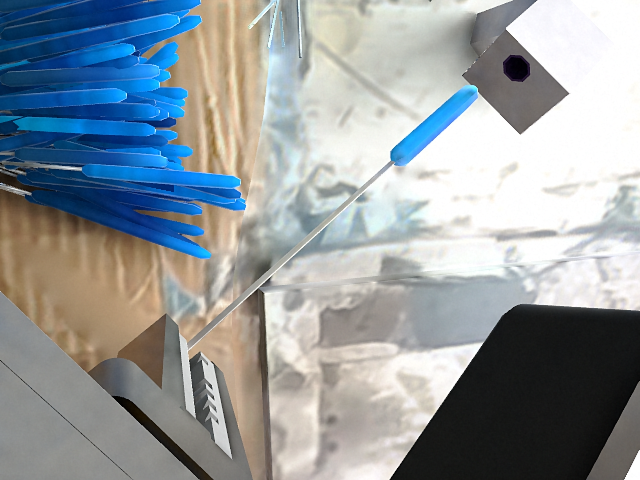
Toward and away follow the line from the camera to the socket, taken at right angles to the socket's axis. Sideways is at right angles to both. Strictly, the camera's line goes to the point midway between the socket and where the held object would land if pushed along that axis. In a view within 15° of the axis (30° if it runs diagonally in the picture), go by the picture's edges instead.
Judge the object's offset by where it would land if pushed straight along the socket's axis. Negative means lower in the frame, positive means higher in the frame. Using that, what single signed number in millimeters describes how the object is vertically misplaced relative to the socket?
+4.5 mm
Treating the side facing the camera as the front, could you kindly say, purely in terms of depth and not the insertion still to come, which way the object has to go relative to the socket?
Toward the back
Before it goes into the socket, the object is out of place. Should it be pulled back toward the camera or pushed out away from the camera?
Pushed out
